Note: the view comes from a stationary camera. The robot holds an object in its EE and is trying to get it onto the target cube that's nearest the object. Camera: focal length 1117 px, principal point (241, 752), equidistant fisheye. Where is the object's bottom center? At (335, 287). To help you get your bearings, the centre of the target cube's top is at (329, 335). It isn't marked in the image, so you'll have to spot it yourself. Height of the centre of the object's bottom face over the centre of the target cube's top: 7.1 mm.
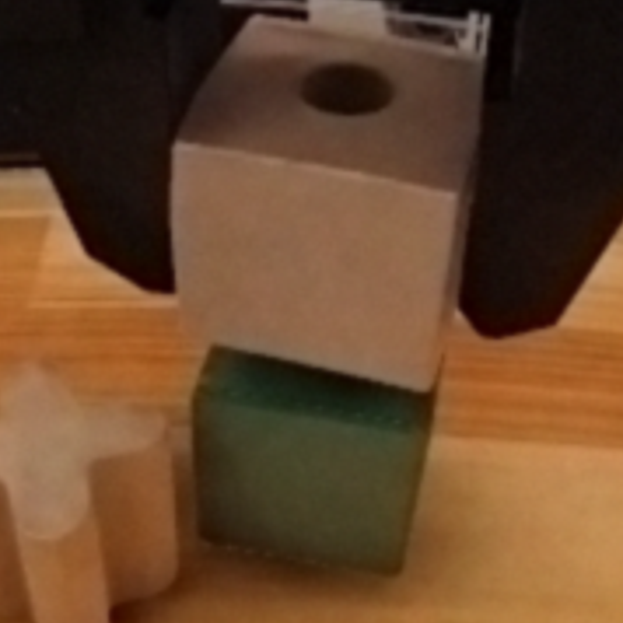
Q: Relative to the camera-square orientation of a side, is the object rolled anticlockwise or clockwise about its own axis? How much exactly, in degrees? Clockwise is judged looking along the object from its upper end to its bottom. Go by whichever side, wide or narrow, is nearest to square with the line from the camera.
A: clockwise, 14°
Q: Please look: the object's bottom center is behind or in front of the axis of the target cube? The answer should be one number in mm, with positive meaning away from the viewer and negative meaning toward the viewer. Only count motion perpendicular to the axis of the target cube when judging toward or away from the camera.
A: +0.8
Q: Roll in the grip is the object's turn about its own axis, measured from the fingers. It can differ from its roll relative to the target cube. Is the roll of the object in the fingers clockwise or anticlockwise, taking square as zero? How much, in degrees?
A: clockwise, 7°
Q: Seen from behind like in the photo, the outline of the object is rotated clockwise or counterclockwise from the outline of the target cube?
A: clockwise
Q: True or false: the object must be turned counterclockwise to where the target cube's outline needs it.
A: True
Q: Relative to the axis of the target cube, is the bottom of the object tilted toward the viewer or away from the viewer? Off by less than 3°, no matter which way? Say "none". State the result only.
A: away
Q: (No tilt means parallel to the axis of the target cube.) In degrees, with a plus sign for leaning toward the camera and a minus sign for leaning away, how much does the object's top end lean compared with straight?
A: +6°
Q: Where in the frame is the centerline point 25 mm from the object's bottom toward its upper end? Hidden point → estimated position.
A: (342, 122)
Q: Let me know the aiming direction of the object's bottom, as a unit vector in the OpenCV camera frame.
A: [0.03, 0.41, 0.91]
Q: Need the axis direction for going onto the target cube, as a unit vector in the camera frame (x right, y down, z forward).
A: [-0.01, 0.50, 0.87]
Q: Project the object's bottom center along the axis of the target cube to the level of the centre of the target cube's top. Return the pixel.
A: (331, 331)
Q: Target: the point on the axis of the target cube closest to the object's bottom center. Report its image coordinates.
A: (333, 291)
